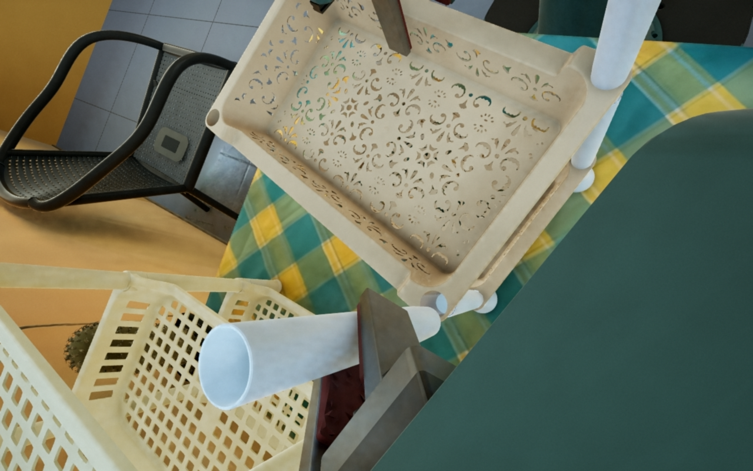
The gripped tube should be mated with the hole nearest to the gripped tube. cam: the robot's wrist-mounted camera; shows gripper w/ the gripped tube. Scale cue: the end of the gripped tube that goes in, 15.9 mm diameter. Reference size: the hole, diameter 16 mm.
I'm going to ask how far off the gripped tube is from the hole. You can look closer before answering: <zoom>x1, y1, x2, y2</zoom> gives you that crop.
<zoom>380, 270, 490, 380</zoom>
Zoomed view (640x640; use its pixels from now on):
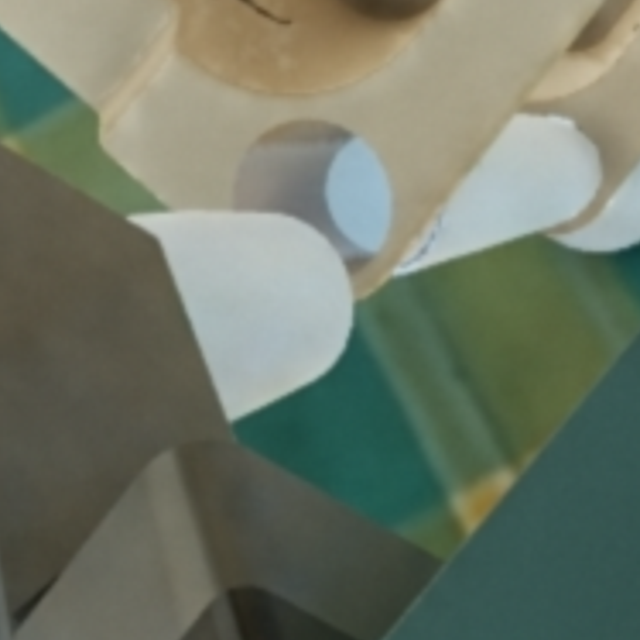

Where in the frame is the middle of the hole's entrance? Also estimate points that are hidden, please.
(309, 201)

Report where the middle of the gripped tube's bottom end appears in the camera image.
(272, 300)

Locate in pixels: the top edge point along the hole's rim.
(293, 119)

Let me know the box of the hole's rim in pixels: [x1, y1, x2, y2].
[231, 118, 391, 286]

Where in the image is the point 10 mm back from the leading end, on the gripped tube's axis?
(229, 309)

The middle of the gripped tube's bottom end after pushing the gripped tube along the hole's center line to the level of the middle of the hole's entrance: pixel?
(335, 284)

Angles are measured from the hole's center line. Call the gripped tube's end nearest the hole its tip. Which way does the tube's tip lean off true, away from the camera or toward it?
Toward

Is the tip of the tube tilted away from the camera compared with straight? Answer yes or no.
no

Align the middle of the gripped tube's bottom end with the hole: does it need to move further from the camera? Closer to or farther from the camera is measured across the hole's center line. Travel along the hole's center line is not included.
yes

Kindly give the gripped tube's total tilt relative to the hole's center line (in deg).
5
